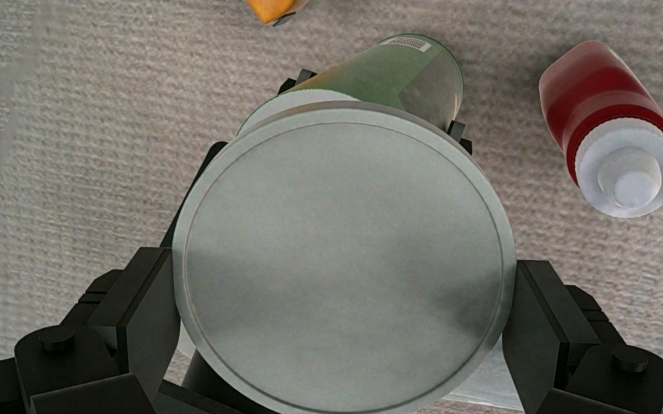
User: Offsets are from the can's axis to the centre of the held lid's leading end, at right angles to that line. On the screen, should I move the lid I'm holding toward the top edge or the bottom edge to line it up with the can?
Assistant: bottom

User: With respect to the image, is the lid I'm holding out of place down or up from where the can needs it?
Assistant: up

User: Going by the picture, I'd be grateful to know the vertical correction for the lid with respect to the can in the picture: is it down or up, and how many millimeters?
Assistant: Down, 12.4 mm

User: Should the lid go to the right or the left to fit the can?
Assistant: It should go to the left.

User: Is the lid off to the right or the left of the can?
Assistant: It's off to the right.

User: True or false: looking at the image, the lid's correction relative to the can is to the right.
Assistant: False

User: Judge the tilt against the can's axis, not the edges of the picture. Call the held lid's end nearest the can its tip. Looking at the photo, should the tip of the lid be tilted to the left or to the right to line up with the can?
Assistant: To the right.

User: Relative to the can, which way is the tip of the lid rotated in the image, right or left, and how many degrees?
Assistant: Left, 12 degrees

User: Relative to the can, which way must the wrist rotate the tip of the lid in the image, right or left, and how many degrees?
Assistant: Right, 12 degrees
